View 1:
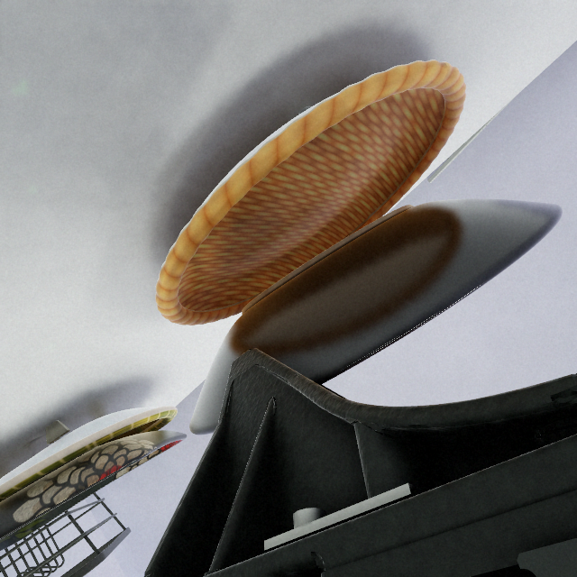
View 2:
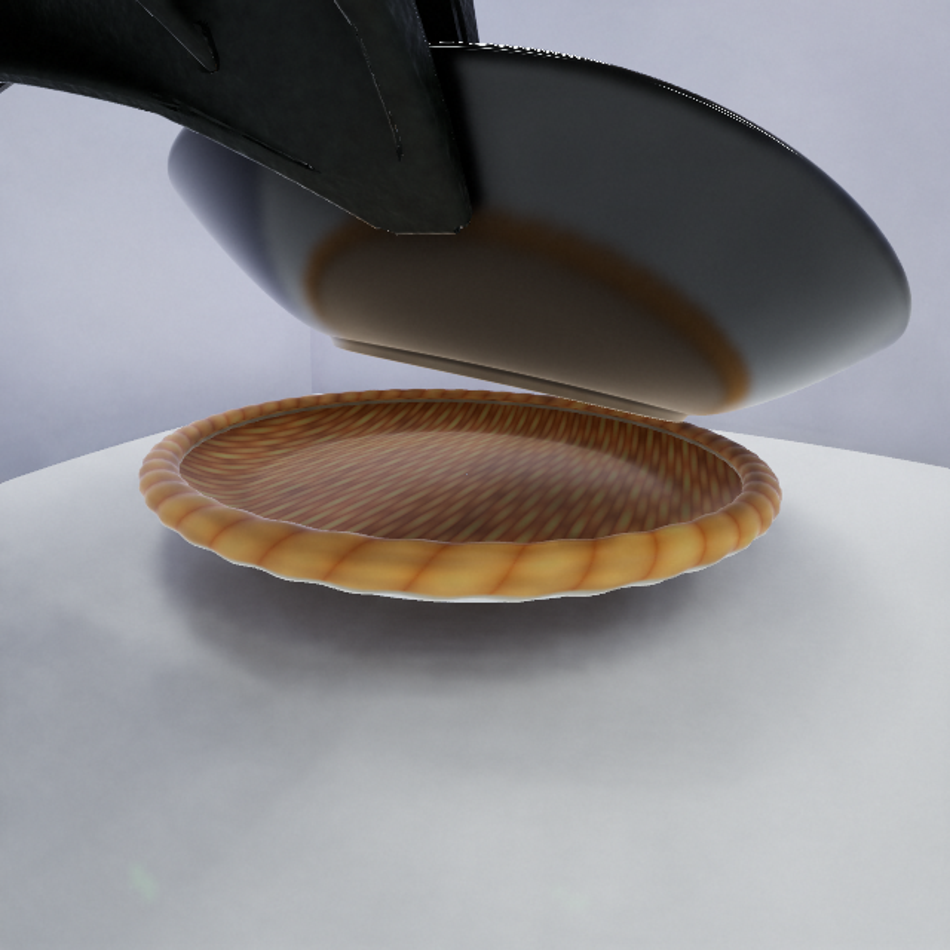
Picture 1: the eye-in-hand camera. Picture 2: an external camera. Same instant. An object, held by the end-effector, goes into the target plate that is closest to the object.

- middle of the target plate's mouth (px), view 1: (319, 225)
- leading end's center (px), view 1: (324, 259)
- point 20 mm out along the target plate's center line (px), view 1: (342, 255)
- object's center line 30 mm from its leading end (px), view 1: (354, 307)
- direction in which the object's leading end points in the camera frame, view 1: [-0.53, -0.85, 0.05]
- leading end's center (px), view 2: (508, 378)
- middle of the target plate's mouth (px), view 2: (464, 423)
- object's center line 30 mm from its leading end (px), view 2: (529, 281)
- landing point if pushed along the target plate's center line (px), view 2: (506, 424)
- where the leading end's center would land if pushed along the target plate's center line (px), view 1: (309, 239)

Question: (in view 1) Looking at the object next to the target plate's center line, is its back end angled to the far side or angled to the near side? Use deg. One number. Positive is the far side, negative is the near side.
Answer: +8

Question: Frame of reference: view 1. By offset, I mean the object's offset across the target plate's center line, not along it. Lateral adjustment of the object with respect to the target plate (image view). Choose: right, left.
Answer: Right

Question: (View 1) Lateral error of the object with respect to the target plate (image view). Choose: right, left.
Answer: Left

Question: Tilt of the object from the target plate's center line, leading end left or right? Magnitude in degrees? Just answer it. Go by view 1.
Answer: right, 5°

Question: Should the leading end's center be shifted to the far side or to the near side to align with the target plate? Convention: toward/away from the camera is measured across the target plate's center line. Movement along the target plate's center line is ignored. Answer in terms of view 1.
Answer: near side
